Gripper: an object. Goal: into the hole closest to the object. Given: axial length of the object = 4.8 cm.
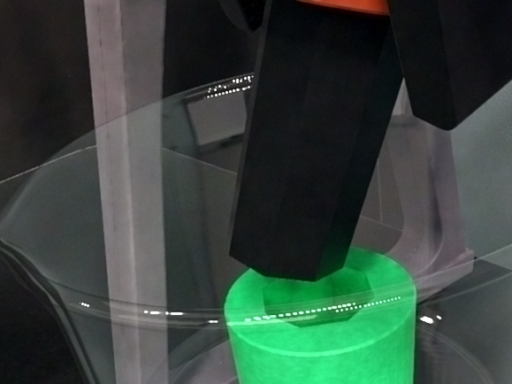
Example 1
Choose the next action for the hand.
Tilt the object's rear end 18 deg to the left, pivoting on its lower end. Move the object 5 mm to the right and 4 mm further from the camera. Then push it straight in.
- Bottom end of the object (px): (283, 250)
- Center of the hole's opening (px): (316, 293)
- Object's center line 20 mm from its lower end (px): (310, 138)
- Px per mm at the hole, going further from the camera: 2.9
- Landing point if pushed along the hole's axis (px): (290, 308)
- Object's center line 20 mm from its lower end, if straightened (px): (269, 140)
